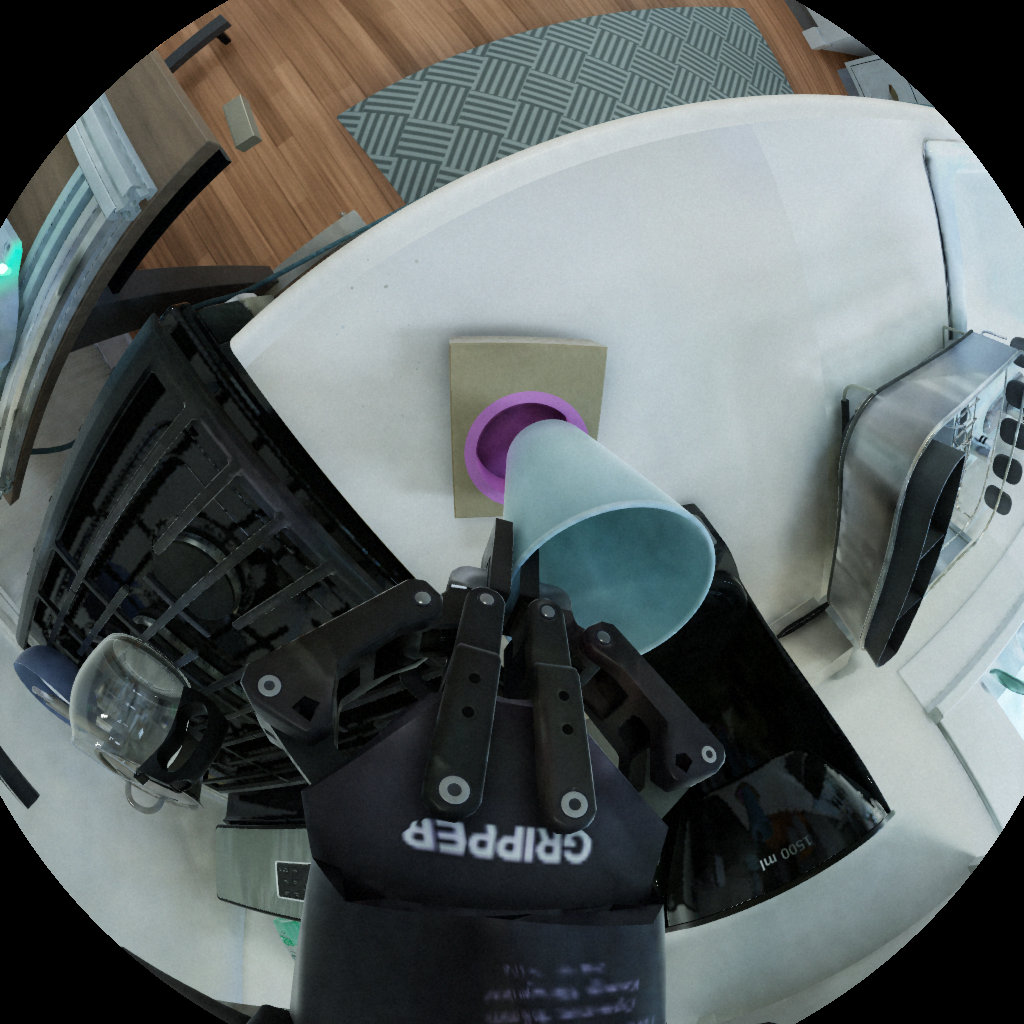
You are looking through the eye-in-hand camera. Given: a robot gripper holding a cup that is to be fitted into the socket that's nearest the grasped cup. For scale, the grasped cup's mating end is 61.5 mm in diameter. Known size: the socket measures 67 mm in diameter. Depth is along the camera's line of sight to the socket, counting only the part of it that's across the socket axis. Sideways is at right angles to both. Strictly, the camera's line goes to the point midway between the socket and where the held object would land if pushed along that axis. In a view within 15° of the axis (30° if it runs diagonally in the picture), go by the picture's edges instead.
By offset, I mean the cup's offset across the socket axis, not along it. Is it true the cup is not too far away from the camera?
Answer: No
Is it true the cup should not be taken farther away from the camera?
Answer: Yes
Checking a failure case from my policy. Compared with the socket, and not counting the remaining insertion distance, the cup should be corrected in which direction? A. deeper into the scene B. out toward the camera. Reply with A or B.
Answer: B
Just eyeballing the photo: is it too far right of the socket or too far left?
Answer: It's too far right.
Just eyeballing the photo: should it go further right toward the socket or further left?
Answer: It should go further left.
